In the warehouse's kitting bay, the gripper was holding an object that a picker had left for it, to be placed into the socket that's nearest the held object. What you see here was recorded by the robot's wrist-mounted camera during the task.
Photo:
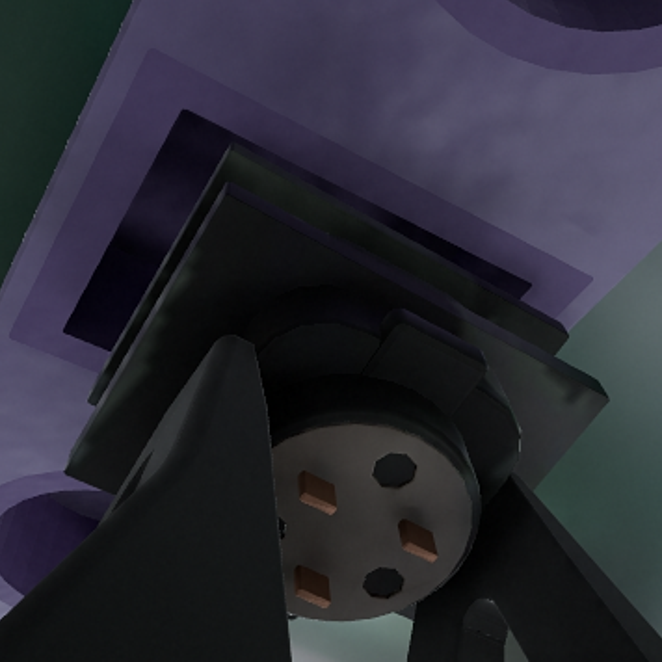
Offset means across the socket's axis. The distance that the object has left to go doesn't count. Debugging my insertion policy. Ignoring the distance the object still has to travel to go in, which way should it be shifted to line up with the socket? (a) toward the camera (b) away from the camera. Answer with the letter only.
a
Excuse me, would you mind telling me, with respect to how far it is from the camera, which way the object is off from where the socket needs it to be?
Too far from the camera
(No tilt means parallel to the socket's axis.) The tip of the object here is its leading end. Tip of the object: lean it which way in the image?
Right
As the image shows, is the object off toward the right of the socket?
Yes
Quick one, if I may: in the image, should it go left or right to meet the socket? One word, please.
left
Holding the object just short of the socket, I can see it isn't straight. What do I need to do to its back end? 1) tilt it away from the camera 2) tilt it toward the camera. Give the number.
1
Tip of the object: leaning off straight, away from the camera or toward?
Away
